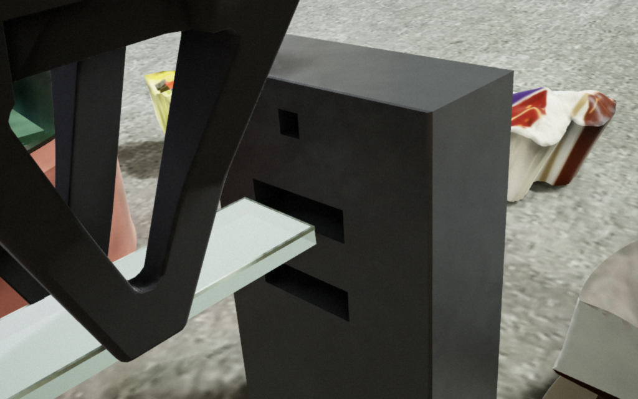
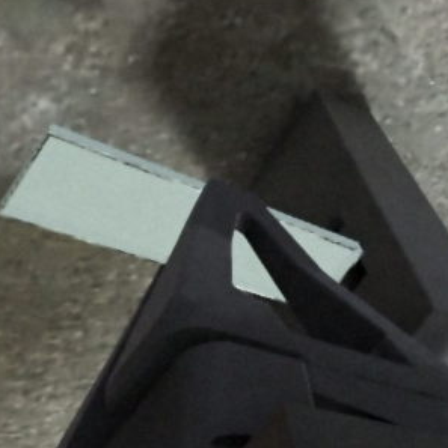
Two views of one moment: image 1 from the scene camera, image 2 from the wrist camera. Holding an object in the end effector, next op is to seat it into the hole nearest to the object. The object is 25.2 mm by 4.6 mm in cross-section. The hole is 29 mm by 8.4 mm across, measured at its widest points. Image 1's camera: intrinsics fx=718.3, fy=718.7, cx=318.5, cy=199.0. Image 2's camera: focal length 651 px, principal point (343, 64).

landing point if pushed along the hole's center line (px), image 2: (341, 278)
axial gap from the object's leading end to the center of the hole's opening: 1.6 mm
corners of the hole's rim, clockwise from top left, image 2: (357, 252), (367, 273), (315, 340), (307, 319)
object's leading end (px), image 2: (337, 277)
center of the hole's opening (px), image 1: (296, 209)
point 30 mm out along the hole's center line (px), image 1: (194, 265)
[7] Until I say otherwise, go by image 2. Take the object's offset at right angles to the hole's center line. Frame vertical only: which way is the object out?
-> Toward the top
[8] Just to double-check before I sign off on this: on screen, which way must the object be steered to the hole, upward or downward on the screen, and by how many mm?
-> Downward, 5.6 mm
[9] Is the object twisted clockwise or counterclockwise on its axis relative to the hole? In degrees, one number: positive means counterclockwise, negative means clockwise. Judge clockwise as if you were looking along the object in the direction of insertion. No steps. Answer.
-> 1
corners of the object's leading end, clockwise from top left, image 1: (244, 196), (314, 226), (317, 243), (247, 213)
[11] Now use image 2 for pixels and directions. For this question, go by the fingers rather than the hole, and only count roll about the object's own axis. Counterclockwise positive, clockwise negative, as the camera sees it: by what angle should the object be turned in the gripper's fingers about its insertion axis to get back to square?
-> -2°
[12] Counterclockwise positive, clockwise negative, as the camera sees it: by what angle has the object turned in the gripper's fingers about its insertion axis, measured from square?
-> 2°
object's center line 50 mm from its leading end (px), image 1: (88, 322)
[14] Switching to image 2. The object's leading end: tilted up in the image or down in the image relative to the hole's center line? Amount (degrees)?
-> down, 4°
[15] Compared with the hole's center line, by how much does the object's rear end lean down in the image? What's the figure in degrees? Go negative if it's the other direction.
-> -4
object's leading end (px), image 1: (279, 219)
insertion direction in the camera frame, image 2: [0.78, 0.36, 0.51]
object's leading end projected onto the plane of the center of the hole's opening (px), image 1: (284, 216)
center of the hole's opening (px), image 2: (336, 296)
